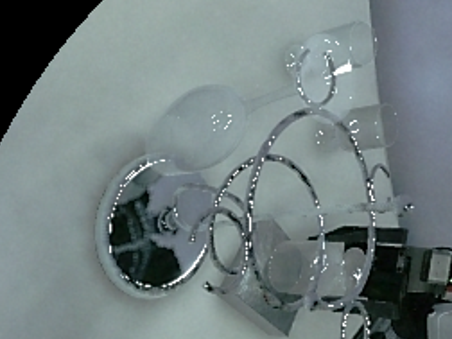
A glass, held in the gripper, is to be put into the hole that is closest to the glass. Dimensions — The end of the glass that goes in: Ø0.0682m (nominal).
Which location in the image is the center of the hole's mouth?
(279, 280)

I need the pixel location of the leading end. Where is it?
(286, 266)

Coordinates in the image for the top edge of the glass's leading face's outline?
(289, 240)

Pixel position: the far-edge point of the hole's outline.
(297, 279)

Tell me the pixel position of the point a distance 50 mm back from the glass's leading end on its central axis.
(314, 268)

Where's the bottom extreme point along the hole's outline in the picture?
(279, 308)

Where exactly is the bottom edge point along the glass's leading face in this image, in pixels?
(284, 292)

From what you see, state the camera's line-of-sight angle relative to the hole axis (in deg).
46°

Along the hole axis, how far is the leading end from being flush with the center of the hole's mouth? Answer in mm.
Hard to tell at this size: roughly 0 to 53 mm. A closer look would help.

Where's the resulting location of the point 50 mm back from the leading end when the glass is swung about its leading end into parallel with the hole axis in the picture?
(315, 265)

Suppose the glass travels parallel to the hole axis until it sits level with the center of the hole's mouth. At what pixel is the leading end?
(284, 266)

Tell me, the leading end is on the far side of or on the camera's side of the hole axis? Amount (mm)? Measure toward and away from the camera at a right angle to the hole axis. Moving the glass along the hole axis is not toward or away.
Hard to tell from this view: somewhere between 3.0 mm to the far side and 18.0 mm to the far side. A closer look or another angle would help.

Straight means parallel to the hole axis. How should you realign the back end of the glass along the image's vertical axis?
Tilt it up

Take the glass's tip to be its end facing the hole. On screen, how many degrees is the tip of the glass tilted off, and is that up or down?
4°, up

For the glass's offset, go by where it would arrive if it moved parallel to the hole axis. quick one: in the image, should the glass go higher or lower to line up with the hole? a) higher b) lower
b

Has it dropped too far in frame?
No
